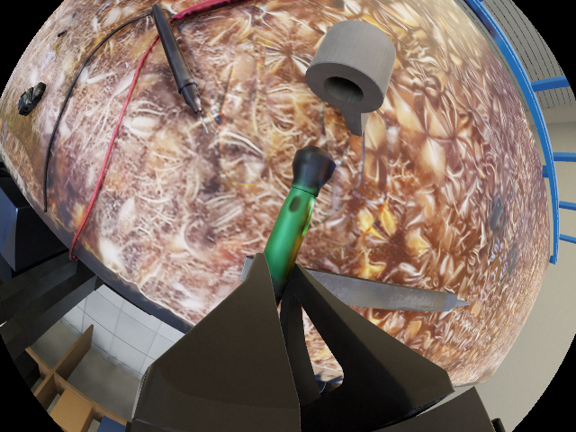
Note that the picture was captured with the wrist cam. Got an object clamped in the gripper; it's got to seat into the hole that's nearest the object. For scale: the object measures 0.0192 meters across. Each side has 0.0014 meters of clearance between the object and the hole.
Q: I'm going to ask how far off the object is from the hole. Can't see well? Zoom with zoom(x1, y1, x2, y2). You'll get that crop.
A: zoom(180, 70, 470, 360)
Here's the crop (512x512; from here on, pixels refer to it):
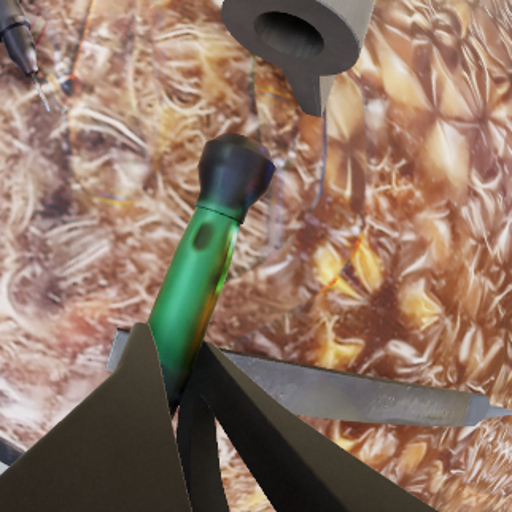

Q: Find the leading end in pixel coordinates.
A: [245, 144]

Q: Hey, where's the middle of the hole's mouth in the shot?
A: [288, 35]

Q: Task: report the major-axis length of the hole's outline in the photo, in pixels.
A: 75

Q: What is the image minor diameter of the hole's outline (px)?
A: 39

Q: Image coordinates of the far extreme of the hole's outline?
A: [281, 52]

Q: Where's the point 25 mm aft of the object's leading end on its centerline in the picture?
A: [211, 235]

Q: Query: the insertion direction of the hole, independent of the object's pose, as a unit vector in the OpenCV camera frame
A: [0.38, -0.92, -0.05]

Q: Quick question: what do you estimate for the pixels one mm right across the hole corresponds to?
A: 3.4

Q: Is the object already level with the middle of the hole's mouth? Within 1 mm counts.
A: no

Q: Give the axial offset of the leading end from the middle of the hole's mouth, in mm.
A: 39.5

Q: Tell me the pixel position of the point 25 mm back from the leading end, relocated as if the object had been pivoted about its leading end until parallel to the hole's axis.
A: [208, 233]

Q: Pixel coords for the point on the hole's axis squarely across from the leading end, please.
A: [242, 148]

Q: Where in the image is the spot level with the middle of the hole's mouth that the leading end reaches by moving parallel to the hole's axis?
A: [292, 27]

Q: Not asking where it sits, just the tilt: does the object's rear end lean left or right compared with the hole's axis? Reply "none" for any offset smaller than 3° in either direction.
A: none

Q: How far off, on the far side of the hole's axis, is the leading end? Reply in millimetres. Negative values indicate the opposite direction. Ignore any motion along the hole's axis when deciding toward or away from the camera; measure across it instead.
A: -5.0

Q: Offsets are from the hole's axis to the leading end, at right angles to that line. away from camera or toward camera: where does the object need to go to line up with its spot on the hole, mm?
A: away from camera, 5.0 mm
